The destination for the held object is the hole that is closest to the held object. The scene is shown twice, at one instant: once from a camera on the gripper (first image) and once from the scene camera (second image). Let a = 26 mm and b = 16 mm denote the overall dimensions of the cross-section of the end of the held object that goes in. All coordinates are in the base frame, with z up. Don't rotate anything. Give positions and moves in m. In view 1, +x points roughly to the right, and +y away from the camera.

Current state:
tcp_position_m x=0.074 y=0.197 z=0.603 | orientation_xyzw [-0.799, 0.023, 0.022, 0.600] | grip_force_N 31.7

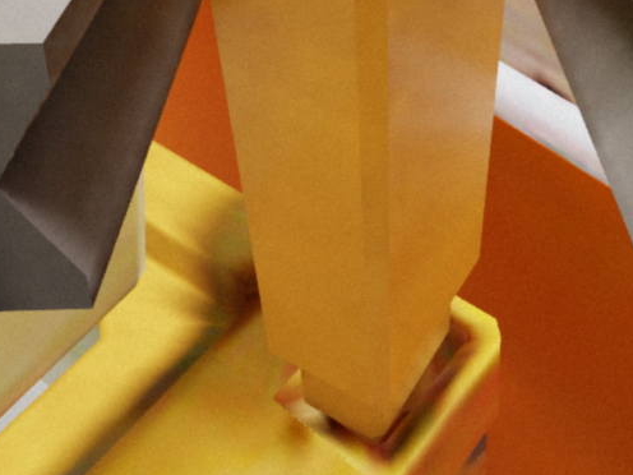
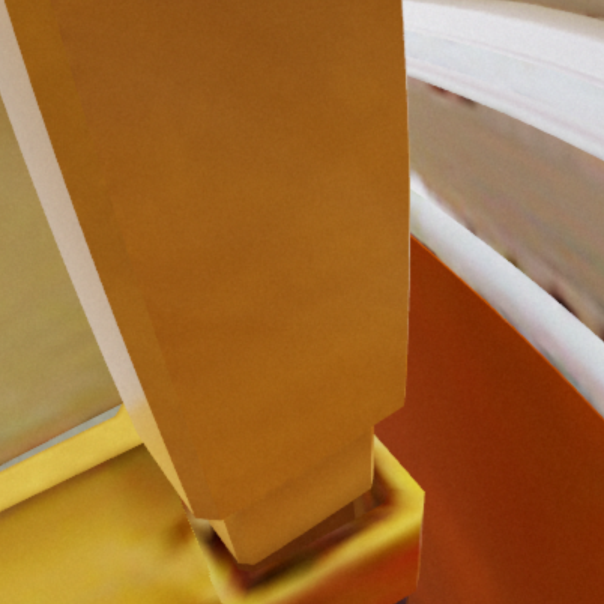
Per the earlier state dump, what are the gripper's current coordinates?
x=0.074 y=0.197 z=0.603
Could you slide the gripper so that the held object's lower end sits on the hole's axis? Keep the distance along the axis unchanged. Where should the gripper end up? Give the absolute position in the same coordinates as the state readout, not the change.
x=0.076 y=0.197 z=0.603
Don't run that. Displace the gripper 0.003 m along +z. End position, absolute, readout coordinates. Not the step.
x=0.074 y=0.197 z=0.606
